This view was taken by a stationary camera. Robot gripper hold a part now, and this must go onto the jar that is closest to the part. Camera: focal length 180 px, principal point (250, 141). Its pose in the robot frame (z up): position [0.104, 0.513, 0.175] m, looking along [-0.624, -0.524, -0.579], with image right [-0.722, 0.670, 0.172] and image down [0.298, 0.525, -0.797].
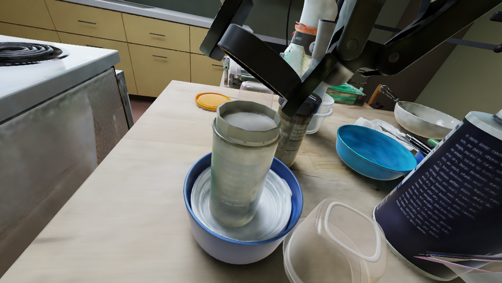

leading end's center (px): (254, 75)
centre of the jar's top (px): (249, 113)
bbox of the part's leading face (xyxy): [217, 44, 288, 101]
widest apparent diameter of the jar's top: 66 px
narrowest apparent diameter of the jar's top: 31 px
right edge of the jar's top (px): (282, 119)
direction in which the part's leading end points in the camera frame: [-0.60, 0.76, 0.24]
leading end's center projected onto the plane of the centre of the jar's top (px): (247, 113)
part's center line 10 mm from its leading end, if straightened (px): (257, 56)
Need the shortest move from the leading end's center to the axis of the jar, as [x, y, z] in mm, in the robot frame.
[-1.8, 0.7, 0.0]
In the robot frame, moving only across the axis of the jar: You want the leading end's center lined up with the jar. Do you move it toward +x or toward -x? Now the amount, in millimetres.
-x, 1.8 mm
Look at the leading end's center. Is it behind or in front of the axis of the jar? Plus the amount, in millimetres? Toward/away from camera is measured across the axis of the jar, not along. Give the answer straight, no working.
in front, 0.8 mm
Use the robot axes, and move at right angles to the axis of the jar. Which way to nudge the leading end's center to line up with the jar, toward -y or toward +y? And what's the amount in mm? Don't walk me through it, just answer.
+y, 0.7 mm
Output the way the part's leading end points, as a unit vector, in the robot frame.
[0.51, -0.12, -0.85]
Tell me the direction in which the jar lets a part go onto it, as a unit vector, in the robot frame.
[0.00, 0.00, -1.00]
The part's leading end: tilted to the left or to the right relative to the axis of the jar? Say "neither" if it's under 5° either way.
left
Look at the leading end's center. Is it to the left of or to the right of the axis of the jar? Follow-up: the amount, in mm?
left, 1.8 mm
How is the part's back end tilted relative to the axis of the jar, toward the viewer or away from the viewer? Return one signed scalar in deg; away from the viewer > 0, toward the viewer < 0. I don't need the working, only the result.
19
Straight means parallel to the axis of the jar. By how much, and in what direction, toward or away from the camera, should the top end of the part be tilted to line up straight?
19° toward the camera
